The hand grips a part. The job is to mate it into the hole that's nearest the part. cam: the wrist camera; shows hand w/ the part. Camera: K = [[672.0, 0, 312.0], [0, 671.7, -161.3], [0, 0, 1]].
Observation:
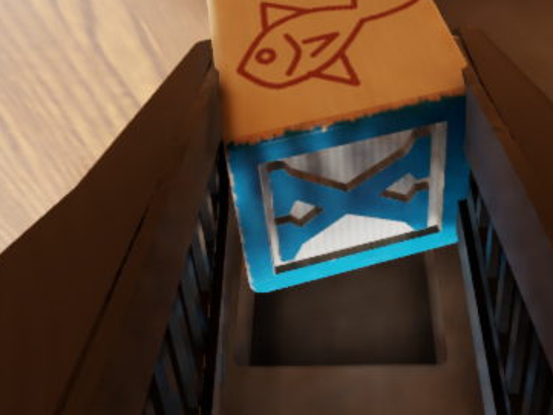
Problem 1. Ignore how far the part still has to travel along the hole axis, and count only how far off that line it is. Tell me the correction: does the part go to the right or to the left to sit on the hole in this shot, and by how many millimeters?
To the left, 0.7 millimeters

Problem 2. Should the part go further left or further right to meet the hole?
left

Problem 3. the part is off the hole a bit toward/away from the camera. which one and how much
away, 2.2 mm

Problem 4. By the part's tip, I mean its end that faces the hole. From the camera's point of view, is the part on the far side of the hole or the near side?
The far side

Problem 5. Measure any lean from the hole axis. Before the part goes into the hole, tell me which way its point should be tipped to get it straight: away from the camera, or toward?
Away

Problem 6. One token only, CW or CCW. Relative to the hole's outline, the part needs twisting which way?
CW

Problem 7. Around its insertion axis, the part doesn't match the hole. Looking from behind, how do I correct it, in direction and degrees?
Clockwise by 13°

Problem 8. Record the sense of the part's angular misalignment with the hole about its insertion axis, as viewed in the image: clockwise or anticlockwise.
anticlockwise
